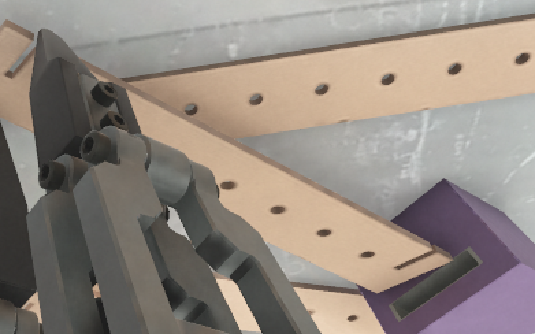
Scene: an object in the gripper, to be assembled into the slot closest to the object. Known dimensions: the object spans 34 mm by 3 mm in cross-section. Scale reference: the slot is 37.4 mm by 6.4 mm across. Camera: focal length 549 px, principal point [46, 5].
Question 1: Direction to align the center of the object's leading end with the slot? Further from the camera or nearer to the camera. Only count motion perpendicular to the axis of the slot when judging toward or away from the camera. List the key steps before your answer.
Leading end at [411, 273], slot at [433, 285]
Gap along the axis ≈ 3.7 mm
Pushed straight in, it lands at [418, 276]
Its miss has a component of 17.4 px further from the camera
Scale that way ≈ 2.73 px/mm
Offset = 17.4 / 2.73 = 6.4 mm
Answer: nearer

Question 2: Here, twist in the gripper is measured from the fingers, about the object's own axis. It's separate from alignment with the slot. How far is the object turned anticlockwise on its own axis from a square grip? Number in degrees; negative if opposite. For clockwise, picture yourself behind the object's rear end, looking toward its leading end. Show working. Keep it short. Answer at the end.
Across its leading end, its midline runs from [375, 289] to [451, 256]
Square in the fingers, that would run from [379, 297] to [446, 248]
So it's rolled about 11° clockwise
Answer: -11

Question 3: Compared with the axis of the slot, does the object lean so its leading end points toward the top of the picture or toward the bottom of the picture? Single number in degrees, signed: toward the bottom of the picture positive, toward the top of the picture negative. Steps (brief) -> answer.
Leading end at [411, 273]
50 mm back along its center line: [324, 230]
If it were straight, that would be at [323, 231]
The difference has a component of 1.0 px toward the top of the picture
At about 2.71 px/mm, that's 1.0 / 2.71 = 0.4 mm
Its rear end leans asin(0.4 / 50) = 0° that way
Answer: 0

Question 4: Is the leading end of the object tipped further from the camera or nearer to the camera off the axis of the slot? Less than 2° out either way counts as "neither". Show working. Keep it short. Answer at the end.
Leading end at [411, 273]
50 mm back along its center line: [324, 230]
If it were straight, that would be at [323, 231]
The difference has a component of 0.3 px nearer to the camera
At about 2.36 px/mm, that's 0.3 / 2.36 = 0.1 mm
Its rear end leans asin(0.1 / 50) = 0° that way
Answer: neither

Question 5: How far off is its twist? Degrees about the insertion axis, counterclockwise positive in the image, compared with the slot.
-11

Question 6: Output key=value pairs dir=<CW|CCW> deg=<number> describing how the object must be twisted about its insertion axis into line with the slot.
dir=CCW deg=11
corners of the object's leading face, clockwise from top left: [374, 286], [449, 252], [453, 260], [376, 293]
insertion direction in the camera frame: [0.85, 0.45, 0.28]
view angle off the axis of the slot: 33°
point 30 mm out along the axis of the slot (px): [381, 260]
